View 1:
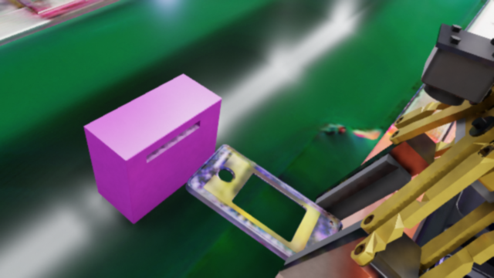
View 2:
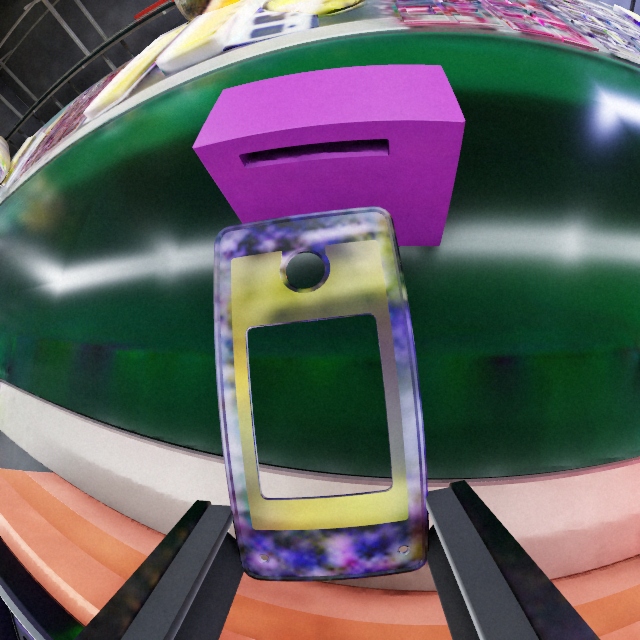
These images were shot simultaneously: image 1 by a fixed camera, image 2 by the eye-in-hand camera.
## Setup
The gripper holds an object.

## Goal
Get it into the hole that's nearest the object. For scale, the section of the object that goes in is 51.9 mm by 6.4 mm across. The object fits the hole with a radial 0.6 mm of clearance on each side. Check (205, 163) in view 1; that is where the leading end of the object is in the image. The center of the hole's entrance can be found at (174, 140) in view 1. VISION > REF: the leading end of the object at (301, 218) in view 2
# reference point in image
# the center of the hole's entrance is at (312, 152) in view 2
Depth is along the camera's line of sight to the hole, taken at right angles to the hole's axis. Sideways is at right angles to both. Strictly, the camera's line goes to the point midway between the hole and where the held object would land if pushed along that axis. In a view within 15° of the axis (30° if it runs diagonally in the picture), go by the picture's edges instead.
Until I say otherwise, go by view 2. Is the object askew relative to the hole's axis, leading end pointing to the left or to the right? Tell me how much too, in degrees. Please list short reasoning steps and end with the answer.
Leading end at (301, 218)
50 mm back along its center line: (317, 394)
If it were straight, that would be at (280, 394)
The difference has a component of 38.7 px to the right
At about 4.07 px/mm, that's 38.7 / 4.07 = 9.5 mm
Its rear end leans asin(9.5 / 50) = 11° that way, so its leading end points to the left
=> left, 11 degrees

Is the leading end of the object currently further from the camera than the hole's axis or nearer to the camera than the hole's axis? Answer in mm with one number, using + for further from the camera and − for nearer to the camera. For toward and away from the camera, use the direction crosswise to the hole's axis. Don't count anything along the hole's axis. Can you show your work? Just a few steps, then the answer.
View 2: leading end at (301, 218), hole at (312, 152)
View 1: leading end at (205, 163), hole at (174, 140)
Let g be the gap along the axis, d the offset away from view 2's camera, and s the offset to the right in view 2
s ≈ -0.4 mm
In view 2 it looks 19.9 mm out along the axis: 0.65 g + 0.76 d = 19.9
In view 1 it looks 0.5 mm across the axis (down is positive): 0.8 d - 0.6 s = 0.5
Solving: g = 30.2 mm, d = 0.3 mm
=> 0.3

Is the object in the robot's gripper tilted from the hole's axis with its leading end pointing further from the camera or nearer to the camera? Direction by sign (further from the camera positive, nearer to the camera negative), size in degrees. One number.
-6

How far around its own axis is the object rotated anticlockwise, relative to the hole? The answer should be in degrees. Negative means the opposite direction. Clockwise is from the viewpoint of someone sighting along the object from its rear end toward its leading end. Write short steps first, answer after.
Across its leading end, its midline runs from (222, 231) to (384, 209)
Matched to the hole, that would run from (225, 235) to (384, 205)
So it's rolled about 7° clockwise
=> -7
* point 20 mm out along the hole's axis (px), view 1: (194, 155)
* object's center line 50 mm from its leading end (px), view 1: (264, 204)
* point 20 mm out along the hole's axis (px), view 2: (306, 193)
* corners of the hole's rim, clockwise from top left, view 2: (238, 154), (389, 138), (389, 155), (245, 168)
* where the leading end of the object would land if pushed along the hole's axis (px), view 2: (310, 152)
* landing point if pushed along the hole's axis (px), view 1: (174, 141)

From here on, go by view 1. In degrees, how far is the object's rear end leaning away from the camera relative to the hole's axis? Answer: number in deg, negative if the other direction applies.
12

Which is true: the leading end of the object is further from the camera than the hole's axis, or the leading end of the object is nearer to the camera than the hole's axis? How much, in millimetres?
nearer, 0.1 mm
